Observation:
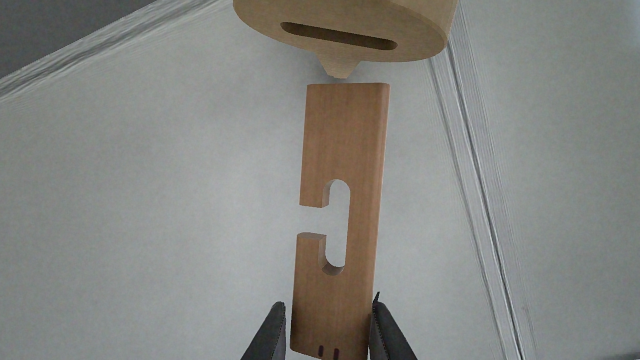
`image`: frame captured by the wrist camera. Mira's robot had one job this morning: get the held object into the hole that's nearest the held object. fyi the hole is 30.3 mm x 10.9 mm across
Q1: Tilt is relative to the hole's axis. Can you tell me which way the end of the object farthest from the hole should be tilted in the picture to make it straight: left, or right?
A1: Left
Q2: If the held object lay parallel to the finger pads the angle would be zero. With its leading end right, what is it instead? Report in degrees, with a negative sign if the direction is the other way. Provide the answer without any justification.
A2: 2
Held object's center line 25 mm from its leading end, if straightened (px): (333, 160)
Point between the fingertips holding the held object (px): (328, 313)
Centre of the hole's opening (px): (338, 37)
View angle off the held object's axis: 75°
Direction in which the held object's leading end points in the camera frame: [0.07, -1.00, -0.06]
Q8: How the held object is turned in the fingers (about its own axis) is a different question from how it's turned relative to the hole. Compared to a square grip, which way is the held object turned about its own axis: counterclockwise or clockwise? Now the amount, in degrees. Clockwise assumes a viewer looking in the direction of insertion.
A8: Counterclockwise, 16°
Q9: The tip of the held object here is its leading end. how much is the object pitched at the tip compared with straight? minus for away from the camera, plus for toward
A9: -10°
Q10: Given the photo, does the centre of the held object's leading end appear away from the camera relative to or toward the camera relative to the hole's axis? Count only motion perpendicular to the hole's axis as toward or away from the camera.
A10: Away
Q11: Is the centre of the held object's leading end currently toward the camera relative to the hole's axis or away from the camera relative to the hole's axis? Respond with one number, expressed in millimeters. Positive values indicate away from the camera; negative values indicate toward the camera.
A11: 17.9
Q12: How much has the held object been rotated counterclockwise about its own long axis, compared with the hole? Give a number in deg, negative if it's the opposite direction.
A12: 16
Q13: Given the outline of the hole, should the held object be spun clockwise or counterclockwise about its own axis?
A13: Clockwise
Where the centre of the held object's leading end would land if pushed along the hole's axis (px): (353, 55)
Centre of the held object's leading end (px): (347, 87)
